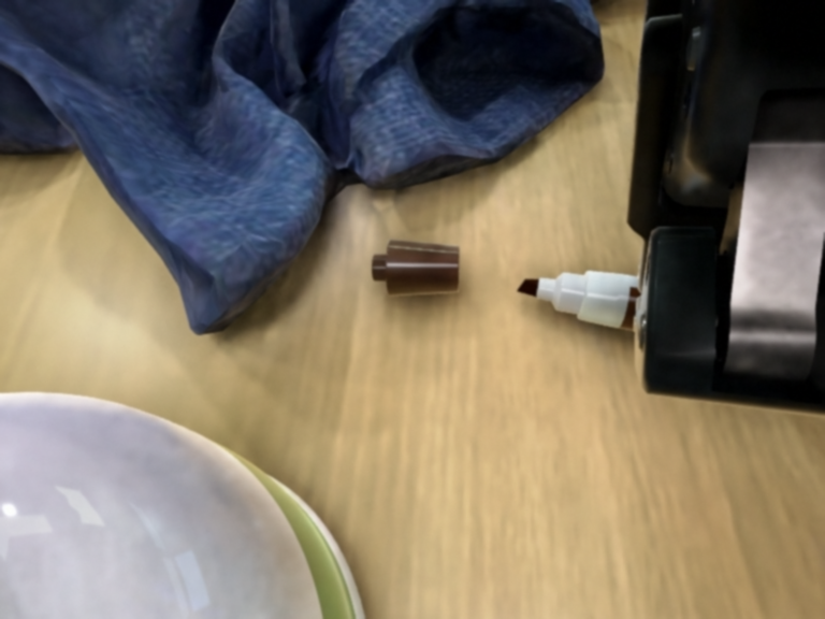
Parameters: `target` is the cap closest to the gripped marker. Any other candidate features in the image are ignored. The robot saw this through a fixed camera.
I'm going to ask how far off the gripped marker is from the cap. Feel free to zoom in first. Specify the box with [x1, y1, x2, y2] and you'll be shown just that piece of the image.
[380, 170, 620, 410]
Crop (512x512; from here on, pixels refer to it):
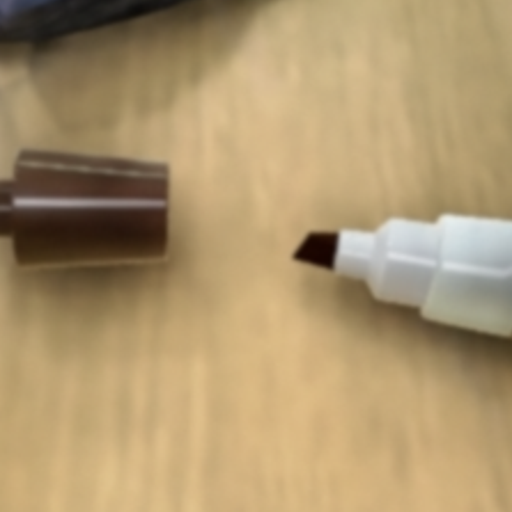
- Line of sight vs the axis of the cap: 90 degrees
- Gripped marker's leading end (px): [293, 247]
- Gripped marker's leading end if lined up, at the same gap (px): [295, 213]
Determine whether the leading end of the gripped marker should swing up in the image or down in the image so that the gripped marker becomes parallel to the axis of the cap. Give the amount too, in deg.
Down, 8 degrees
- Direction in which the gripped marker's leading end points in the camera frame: [-0.97, -0.17, 0.19]
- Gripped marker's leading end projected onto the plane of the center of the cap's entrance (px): [167, 244]
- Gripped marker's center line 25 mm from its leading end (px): [461, 274]
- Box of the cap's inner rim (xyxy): [166, 166, 169, 255]
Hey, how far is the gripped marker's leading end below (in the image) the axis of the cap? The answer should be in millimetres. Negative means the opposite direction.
5
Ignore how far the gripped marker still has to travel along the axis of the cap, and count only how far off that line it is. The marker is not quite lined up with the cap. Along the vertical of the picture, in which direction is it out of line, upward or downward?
Downward
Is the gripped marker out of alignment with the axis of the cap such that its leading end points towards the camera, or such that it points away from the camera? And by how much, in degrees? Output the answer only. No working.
Away, 7 degrees
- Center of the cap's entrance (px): [167, 211]
